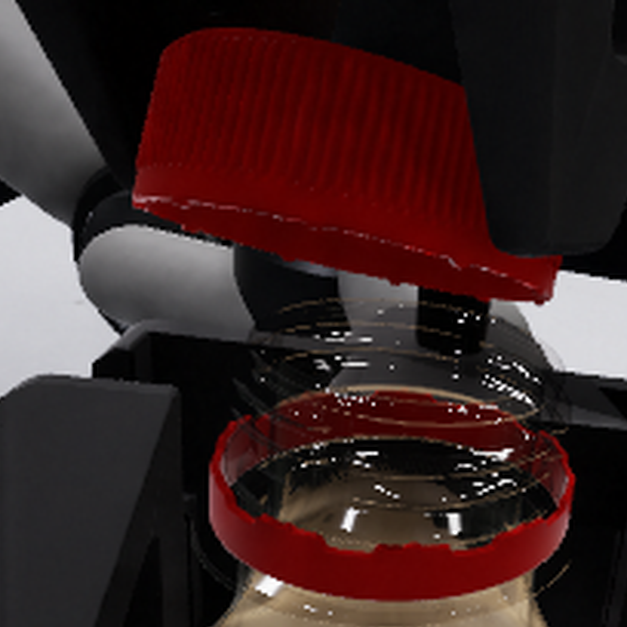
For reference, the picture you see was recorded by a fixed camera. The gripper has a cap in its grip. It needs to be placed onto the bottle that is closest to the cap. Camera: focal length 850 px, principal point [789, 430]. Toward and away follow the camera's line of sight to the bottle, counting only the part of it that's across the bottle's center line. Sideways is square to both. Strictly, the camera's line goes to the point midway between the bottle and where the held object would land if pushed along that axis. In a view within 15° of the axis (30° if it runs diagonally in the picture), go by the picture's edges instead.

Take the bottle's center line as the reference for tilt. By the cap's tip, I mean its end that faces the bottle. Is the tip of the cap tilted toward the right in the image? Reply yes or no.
no

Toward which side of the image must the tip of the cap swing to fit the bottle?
Right

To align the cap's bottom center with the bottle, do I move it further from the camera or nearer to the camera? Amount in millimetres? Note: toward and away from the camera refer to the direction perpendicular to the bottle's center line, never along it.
1 mm further

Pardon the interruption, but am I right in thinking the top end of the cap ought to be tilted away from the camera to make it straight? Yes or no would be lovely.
No

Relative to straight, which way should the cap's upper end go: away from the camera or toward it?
Its upper end should go toward the camera.
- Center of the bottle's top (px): [418, 346]
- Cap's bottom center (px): [362, 263]
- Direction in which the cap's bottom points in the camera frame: [-0.18, 0.98, -0.01]
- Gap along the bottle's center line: 7 mm
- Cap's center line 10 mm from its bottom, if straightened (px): [370, 136]
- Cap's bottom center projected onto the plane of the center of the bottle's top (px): [356, 343]
